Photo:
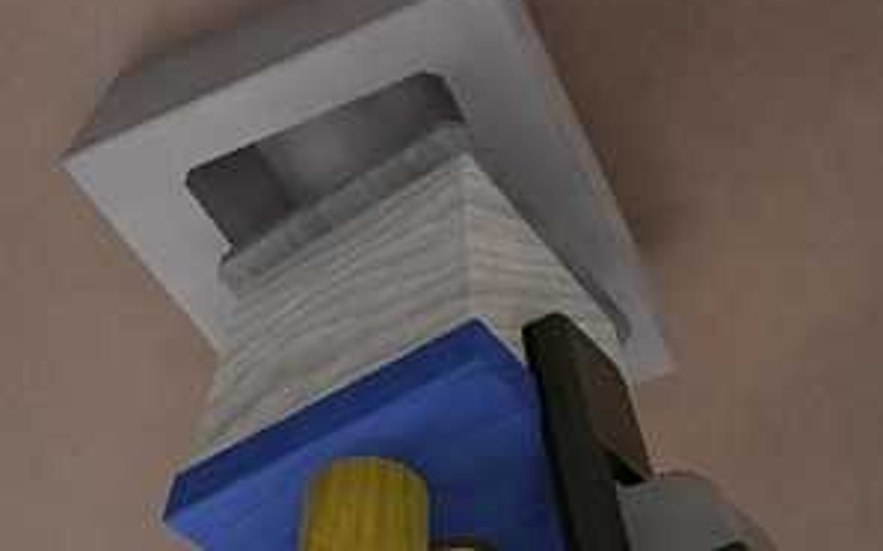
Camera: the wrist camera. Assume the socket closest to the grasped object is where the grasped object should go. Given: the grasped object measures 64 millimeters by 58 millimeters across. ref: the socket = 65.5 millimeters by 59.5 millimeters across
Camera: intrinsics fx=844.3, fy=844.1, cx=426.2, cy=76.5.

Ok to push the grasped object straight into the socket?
No. Roll the grasped object 11° clockwise, as seen from its back end. Move the grasped object 11 mm left. Then push it straight in.
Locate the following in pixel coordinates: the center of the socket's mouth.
(377, 238)
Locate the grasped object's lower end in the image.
(428, 293)
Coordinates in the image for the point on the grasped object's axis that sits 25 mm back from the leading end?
(428, 395)
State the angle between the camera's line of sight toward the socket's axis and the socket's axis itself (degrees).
40
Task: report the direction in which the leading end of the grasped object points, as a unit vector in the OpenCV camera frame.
[0.01, -0.48, 0.87]
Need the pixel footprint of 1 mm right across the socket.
4.6
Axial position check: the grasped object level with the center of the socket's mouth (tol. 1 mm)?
no
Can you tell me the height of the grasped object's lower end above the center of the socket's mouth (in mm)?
16
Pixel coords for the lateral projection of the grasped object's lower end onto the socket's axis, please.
(372, 290)
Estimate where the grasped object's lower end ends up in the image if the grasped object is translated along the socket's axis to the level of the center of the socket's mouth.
(429, 240)
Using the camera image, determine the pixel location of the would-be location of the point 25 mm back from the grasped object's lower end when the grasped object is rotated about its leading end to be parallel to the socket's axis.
(428, 395)
